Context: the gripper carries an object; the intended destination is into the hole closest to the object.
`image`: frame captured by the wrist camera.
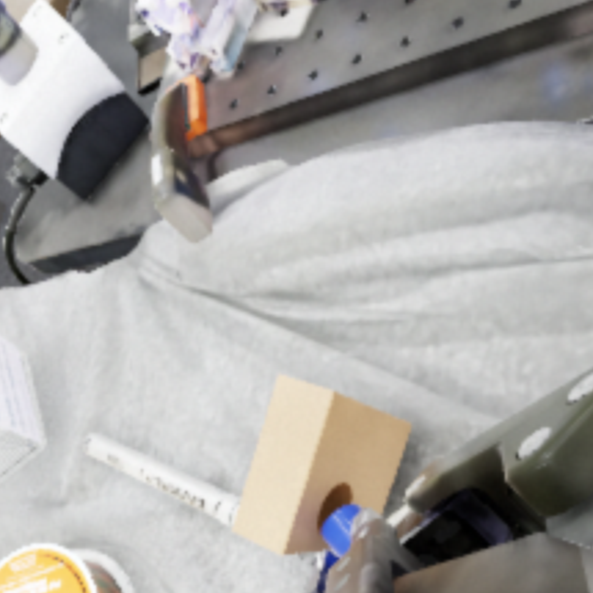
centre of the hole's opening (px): (335, 510)
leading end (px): (341, 521)
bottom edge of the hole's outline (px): (323, 537)
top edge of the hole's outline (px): (347, 483)
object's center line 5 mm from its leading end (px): (349, 531)
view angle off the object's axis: 61°
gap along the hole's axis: 5.5 mm
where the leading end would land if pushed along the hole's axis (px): (328, 516)
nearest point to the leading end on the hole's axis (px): (347, 516)

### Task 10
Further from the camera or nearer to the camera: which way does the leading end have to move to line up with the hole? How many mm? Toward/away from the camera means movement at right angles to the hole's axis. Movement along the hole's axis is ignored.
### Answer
further, 2.7 mm

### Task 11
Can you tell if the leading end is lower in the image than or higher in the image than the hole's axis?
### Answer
lower

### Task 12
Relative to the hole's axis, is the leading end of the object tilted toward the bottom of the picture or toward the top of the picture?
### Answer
up

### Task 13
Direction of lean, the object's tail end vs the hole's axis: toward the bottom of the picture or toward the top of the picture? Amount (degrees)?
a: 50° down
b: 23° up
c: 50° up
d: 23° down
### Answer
d
